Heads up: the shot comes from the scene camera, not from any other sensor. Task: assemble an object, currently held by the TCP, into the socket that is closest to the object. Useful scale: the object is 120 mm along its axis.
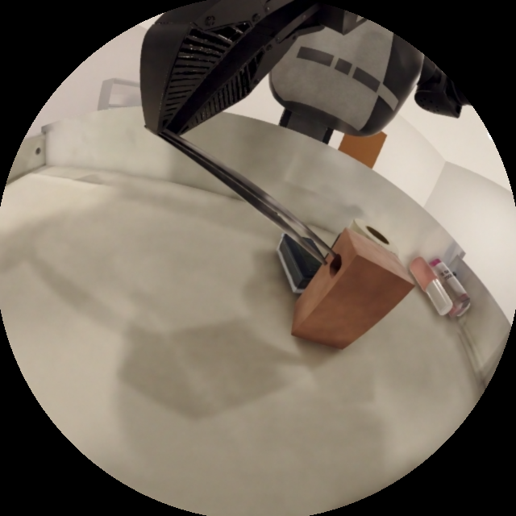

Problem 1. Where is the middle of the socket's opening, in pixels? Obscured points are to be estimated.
(335, 265)

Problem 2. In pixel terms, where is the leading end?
(330, 260)

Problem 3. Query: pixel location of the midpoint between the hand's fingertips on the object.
(161, 133)

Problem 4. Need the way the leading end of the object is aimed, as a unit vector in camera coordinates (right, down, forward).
[0.78, 0.63, 0.06]

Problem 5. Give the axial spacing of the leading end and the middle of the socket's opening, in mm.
2.5 mm

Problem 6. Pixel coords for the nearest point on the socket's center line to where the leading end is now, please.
(330, 263)

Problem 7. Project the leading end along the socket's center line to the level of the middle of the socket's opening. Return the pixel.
(335, 262)

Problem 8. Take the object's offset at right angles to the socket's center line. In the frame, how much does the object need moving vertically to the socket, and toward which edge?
1.4 mm, toward the bottom edge

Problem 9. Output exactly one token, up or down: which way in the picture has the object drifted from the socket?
up

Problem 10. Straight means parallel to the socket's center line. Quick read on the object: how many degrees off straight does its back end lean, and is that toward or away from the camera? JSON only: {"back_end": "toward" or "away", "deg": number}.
{"back_end": "toward", "deg": 2}

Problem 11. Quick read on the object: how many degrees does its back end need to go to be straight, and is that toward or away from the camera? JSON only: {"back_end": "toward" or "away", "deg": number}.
{"back_end": "away", "deg": 2}

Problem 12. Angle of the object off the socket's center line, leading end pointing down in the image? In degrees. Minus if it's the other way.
17

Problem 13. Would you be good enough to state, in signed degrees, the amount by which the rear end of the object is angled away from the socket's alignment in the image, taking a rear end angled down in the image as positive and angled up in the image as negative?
-17°

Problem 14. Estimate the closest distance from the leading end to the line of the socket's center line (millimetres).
1.7 mm
